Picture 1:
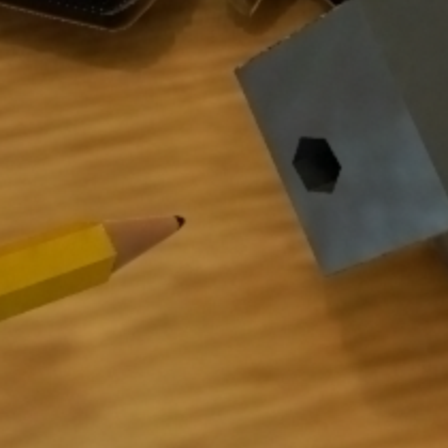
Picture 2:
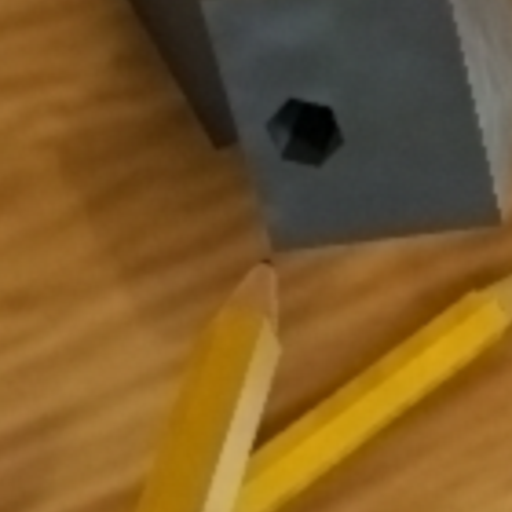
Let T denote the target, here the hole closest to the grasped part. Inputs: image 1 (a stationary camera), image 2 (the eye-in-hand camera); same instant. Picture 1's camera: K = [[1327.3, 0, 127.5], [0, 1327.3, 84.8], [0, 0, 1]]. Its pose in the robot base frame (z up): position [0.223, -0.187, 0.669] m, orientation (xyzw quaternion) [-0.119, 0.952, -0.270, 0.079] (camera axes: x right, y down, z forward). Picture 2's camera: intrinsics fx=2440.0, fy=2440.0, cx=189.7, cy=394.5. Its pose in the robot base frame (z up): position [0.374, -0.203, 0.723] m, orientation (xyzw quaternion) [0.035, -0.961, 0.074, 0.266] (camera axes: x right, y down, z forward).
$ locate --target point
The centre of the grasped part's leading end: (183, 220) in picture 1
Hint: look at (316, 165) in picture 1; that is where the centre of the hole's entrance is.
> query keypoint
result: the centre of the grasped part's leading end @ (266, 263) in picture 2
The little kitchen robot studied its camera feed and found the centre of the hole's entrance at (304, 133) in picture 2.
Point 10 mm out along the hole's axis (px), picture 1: (264, 184)
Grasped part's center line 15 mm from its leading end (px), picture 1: (89, 252)
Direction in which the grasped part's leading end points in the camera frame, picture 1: [0.73, -0.17, 0.67]
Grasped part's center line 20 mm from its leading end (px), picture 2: (230, 372)
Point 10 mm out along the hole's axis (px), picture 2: (285, 179)
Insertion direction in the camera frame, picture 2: [0.24, -0.56, 0.79]
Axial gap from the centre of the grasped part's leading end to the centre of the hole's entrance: 25.9 mm
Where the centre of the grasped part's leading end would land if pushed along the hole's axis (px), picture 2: (318, 136)
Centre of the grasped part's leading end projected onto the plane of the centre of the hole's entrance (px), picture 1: (325, 166)
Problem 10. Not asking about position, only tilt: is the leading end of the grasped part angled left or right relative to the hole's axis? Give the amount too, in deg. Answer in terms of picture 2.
2 degrees left
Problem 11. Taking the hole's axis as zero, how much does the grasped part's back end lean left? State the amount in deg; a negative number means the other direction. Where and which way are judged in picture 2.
-2
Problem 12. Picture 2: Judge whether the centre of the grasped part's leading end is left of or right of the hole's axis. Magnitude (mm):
1.5 mm right
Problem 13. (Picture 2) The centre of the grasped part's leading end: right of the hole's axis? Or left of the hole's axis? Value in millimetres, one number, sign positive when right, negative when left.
1.5
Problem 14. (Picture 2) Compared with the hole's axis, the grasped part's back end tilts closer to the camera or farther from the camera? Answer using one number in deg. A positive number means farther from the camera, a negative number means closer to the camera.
-3
